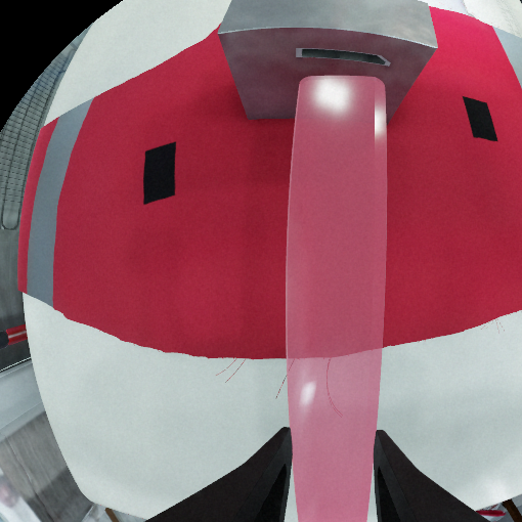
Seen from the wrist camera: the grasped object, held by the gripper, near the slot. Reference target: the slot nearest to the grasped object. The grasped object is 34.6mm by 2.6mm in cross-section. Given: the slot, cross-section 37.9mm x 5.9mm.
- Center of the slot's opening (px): [344, 55]
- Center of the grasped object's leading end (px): [342, 77]
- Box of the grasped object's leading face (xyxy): [303, 75, 380, 81]
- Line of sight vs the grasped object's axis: 47 degrees
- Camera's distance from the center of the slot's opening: 14.4 cm
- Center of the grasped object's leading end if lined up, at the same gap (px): [343, 81]
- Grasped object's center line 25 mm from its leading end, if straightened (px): [340, 122]
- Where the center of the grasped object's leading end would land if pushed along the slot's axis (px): [343, 50]

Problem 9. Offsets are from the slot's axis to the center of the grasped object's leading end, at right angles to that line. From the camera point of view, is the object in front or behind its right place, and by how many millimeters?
In front, 3.2 mm

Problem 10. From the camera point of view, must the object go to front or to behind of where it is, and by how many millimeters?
To behind, 3.2 mm

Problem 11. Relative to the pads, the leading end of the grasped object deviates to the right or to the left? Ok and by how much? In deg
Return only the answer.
0 degrees

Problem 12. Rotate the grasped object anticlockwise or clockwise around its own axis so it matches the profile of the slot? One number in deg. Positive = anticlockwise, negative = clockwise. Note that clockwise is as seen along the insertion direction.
-8

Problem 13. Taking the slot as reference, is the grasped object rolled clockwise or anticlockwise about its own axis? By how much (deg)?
Anticlockwise, 8 degrees

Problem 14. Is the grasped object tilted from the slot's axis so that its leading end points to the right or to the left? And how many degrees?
0 degrees

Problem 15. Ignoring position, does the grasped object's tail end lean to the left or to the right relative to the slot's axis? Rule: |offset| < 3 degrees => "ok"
ok

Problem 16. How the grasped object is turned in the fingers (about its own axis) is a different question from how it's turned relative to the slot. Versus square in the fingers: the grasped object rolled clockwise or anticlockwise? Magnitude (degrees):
Anticlockwise, 1 degree

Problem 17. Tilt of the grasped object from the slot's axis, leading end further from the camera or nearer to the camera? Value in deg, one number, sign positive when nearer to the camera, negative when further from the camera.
-1
